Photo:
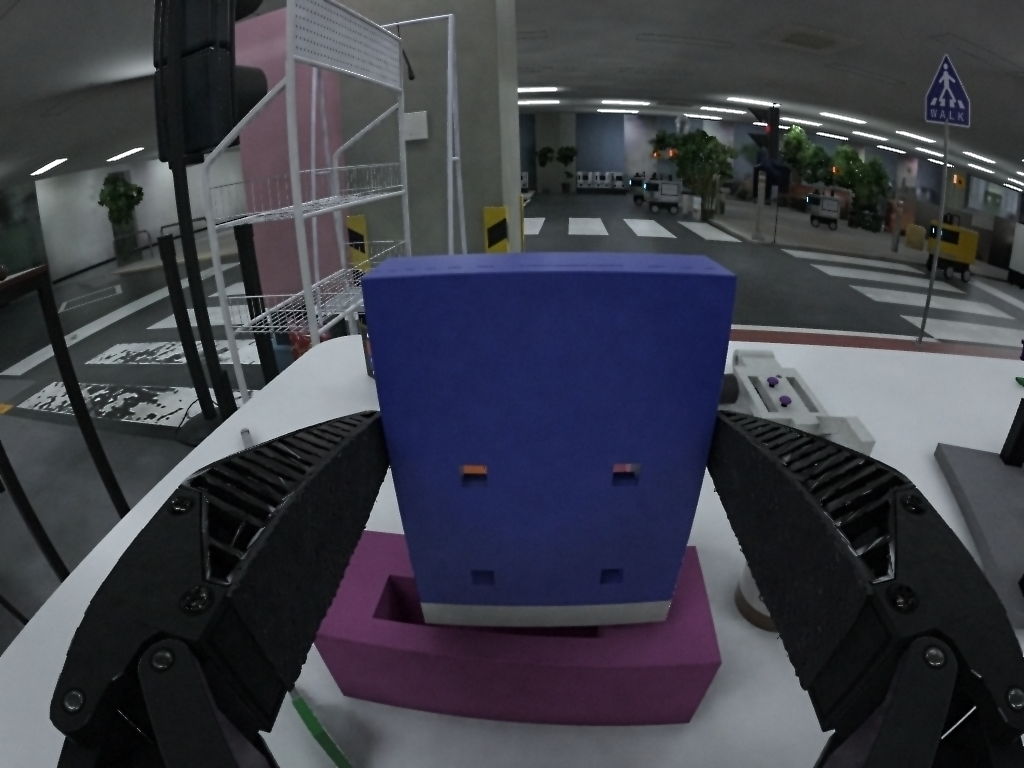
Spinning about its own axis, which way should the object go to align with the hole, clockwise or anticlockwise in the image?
It should go clockwise.
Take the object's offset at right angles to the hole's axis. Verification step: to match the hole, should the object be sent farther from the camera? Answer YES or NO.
YES
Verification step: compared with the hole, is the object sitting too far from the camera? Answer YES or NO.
NO
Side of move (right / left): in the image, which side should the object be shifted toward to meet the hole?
Left
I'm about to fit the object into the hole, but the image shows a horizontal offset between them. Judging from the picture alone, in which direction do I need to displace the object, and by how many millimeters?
Left, 19 mm.
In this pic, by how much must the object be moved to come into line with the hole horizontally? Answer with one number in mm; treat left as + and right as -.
+19 mm
